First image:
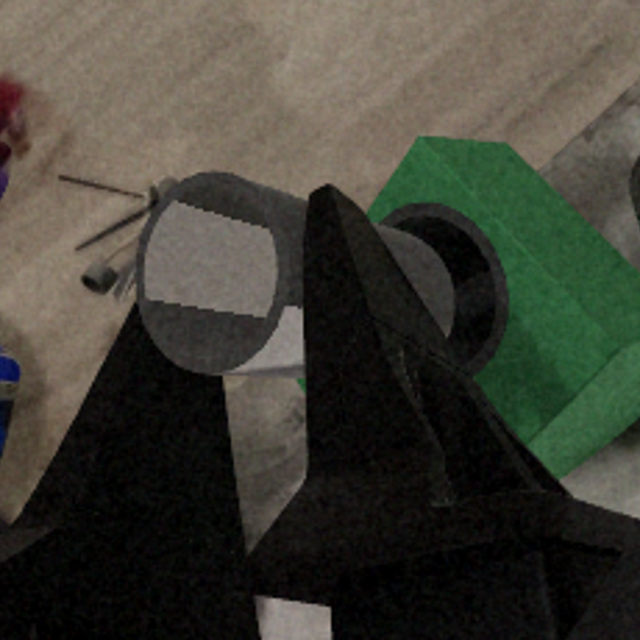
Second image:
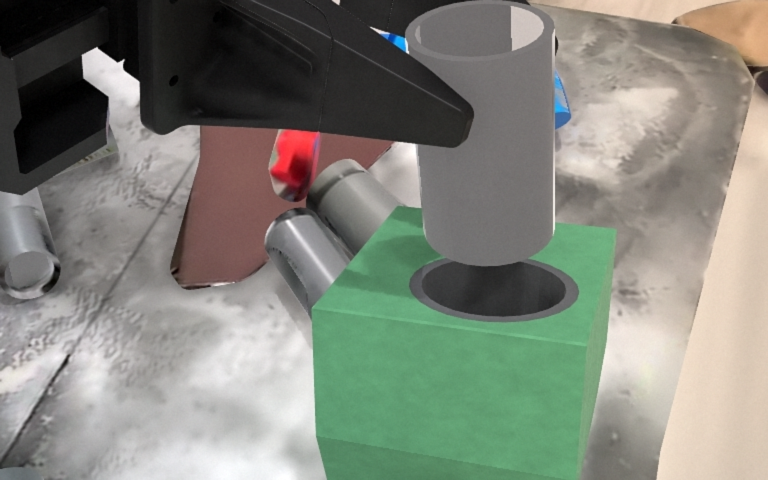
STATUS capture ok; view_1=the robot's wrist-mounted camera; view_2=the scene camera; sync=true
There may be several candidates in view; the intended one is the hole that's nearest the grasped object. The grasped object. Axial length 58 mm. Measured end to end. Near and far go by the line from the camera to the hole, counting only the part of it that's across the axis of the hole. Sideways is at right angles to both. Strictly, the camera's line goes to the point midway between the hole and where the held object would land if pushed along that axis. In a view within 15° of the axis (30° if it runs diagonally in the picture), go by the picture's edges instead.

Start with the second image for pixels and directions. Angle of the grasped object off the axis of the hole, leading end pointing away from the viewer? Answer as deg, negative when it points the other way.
15
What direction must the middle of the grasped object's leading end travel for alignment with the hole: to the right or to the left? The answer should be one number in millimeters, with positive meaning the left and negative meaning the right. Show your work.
Leading end at (488, 227), hole at (493, 285)
Gap along the axis ≈ 17.2 mm
Pushed straight in, it lands at (486, 286)
Its miss has a component of 6.9 px to the left
Scale that way ≈ 3.68 px/mm
Offset = 6.9 / 3.68 = 1.9 mm
Answer: -1.9
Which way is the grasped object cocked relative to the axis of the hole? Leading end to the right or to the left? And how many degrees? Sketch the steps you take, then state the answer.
Leading end at (488, 227)
50 mm back along its center line: (480, 59)
If it were straight, that would be at (496, 40)
The difference has a component of 14.2 px to the left
At about 4.14 px/mm, that's 14.2 / 4.14 = 3.4 mm
Its back end leans asin(3.4 / 50) = 4° that way, so its leading end points to the right
Answer: Right, 4 deg
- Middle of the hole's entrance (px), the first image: (427, 294)
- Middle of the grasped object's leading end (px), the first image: (384, 303)
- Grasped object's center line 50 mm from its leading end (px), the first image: (236, 277)
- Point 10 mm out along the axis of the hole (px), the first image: (399, 298)
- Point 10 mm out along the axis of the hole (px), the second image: (494, 251)
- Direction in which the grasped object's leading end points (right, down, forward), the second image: [0.10, 0.79, 0.60]
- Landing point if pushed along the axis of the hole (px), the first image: (433, 296)
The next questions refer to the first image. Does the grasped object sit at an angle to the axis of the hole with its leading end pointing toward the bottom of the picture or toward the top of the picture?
Down
